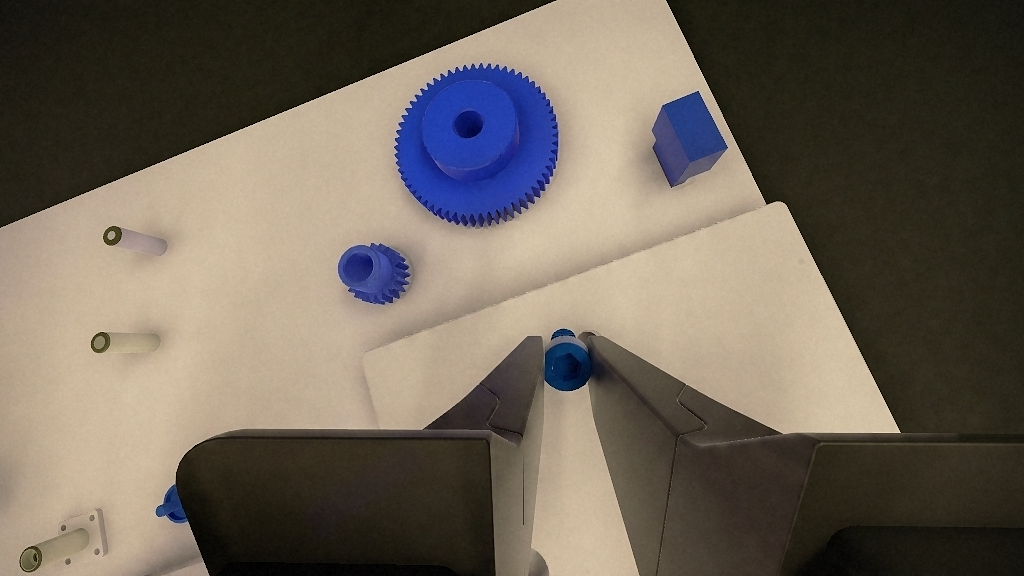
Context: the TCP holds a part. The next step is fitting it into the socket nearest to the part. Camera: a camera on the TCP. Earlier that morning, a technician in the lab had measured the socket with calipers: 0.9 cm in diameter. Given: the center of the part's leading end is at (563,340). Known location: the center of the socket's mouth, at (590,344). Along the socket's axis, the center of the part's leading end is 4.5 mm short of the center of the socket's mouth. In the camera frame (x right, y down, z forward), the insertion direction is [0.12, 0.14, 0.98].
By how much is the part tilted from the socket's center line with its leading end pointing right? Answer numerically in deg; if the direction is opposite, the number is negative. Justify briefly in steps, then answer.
Leading end at (563,340)
20 mm back along its center line: (566,358)
If it were straight, that would be at (564,339)
The difference has a component of 1.3 px right
At about 3.76 px/mm, that's 1.3 / 3.76 = 0.3 mm
Its tail end leans asin(0.3 / 20) = 1° that way, so its leading end points left
=> -1
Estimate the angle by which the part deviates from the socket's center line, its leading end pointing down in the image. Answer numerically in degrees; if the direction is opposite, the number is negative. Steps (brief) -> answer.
Leading end at (563,340)
20 mm back along its center line: (566,358)
If it were straight, that would be at (564,339)
The difference has a component of 19.2 px down in the image
At about 3.78 px/mm, that's 19.2 / 3.78 = 5.1 mm
Its tail end leans asin(5.1 / 20) = 15° that way, so its leading end points up in the image
=> -15
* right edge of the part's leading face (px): (576,340)
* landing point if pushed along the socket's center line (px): (563,341)
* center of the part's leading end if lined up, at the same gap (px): (591,343)
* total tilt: 15 deg
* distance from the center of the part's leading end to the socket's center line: 8.6 mm
